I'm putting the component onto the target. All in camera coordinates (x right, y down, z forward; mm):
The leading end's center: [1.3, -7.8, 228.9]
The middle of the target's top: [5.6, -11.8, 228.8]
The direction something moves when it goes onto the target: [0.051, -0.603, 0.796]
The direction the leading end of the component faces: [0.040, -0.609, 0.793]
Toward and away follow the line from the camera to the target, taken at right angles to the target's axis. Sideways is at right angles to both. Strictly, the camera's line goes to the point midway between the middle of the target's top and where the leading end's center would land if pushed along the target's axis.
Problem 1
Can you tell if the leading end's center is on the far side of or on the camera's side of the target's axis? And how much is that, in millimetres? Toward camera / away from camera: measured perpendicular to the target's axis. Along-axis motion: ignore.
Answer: 3.3 mm to the far side
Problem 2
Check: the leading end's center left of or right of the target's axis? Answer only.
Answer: Left
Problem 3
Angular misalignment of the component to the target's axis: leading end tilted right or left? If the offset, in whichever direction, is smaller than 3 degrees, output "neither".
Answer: neither
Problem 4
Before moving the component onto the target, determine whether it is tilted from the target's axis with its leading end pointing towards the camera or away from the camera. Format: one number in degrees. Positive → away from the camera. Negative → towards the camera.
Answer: 0
